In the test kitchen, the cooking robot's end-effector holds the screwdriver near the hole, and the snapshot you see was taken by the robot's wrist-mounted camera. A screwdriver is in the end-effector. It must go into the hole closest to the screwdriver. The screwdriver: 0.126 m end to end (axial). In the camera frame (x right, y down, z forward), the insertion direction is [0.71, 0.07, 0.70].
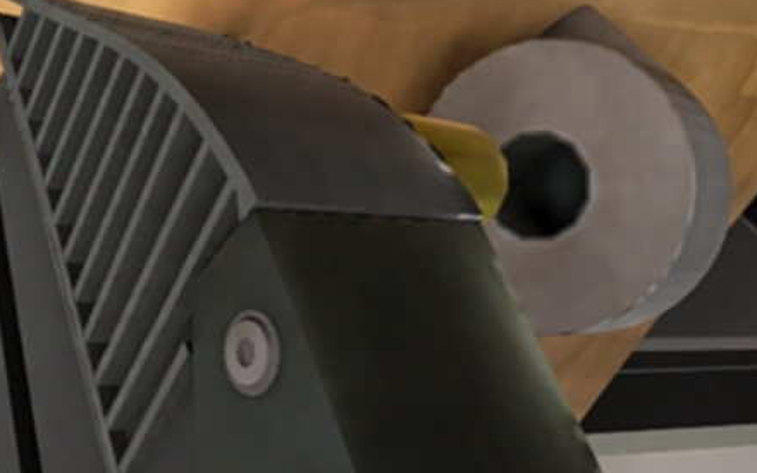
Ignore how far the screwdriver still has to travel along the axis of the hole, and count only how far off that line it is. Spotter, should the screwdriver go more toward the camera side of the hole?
No

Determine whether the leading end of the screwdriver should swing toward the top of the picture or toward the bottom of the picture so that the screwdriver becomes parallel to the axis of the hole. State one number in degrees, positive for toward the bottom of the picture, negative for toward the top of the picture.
1

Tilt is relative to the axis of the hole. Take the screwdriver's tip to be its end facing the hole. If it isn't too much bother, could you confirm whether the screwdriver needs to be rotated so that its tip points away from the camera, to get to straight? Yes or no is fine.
Yes

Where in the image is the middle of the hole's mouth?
(535, 186)

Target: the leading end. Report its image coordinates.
(465, 179)

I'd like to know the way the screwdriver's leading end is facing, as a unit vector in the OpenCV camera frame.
[0.79, 0.05, 0.61]

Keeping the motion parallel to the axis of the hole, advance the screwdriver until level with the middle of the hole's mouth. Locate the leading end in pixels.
(585, 193)
